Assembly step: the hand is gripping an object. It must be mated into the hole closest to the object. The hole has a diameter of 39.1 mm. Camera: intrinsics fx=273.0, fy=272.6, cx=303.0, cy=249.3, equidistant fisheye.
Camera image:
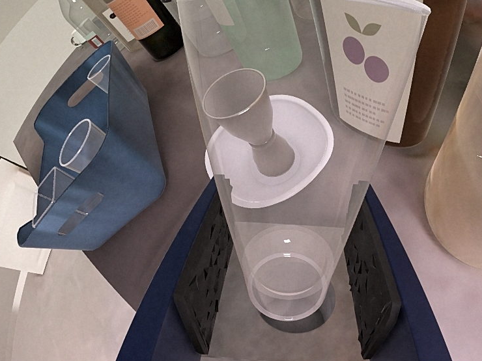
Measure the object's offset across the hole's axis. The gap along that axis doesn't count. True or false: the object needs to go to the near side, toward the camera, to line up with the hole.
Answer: False

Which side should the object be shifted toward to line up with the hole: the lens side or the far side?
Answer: the far side

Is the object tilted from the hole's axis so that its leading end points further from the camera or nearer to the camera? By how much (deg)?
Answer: 0.9 deg further

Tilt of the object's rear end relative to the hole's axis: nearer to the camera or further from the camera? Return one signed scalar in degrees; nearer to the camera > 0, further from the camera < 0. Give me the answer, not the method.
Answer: 0.9

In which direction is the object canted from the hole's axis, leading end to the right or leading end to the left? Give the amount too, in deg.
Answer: 0.7 deg right

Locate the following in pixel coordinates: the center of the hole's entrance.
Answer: (295, 295)

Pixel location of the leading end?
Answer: (287, 285)

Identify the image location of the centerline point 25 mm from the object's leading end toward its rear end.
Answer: (288, 250)

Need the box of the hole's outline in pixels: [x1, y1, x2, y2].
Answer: [254, 262, 335, 333]

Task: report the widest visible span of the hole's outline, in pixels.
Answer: 82

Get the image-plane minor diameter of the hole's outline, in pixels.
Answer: 71

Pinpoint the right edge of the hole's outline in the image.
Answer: (335, 298)

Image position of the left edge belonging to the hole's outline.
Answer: (254, 291)

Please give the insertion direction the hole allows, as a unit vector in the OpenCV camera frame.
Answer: [-0.08, 0.62, 0.78]

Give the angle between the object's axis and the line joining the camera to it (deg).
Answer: 30.2

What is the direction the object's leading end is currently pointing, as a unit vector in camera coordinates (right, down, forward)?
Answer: [-0.07, 0.61, 0.79]

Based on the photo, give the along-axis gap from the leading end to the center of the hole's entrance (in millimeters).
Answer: 13

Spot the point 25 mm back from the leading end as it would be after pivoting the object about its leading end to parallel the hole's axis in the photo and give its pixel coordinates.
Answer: (289, 249)

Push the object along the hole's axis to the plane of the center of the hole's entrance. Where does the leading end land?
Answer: (286, 299)
